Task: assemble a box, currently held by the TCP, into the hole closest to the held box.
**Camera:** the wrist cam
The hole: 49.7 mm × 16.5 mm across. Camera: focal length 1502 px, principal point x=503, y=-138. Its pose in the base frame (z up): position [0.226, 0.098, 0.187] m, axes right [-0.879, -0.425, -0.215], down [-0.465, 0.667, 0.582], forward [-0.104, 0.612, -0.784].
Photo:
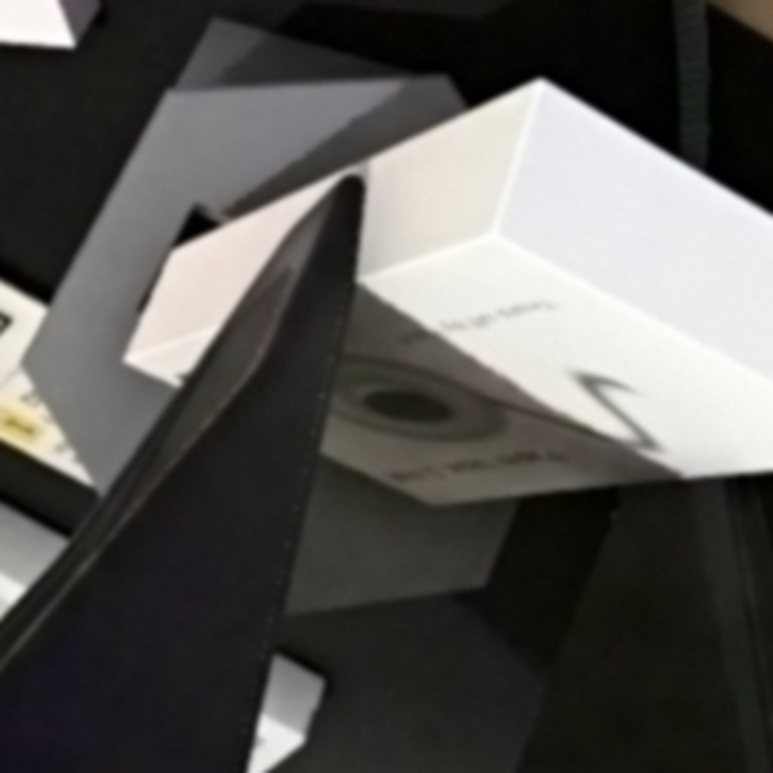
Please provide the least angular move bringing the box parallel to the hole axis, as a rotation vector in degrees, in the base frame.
[-16, 7, 11]
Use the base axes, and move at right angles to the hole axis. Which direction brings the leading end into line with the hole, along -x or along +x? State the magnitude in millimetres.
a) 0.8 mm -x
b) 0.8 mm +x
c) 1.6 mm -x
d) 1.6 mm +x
a
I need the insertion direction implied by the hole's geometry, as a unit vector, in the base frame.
[0.00, 0.85, -0.52]
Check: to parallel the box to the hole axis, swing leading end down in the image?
no
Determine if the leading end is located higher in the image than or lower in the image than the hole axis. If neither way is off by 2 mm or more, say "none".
lower
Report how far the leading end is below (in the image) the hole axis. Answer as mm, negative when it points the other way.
5.9
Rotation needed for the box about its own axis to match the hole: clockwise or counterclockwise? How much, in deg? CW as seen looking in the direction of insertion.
clockwise, 2°
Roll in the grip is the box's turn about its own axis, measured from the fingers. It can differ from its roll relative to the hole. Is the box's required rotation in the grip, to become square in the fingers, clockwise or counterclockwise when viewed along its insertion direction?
Clockwise
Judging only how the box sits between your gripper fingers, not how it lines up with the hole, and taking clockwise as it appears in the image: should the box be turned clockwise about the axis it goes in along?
Yes
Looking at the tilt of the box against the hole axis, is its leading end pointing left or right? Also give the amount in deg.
left, 19°
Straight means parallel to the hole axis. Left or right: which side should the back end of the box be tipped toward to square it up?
Left
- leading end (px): x=303, y=381
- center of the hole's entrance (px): x=324, y=333
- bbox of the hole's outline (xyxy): [136, 200, 502, 466]
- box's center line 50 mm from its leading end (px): x=507, y=326
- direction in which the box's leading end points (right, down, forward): [-0.55, 0.38, 0.75]
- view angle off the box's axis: 27°
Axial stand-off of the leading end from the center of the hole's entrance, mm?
Unclear from nearly end-on: roughly 0 to 15 mm. A side view would settle it.
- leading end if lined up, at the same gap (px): x=331, y=335
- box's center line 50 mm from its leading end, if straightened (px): x=364, y=408
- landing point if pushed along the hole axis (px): x=296, y=378
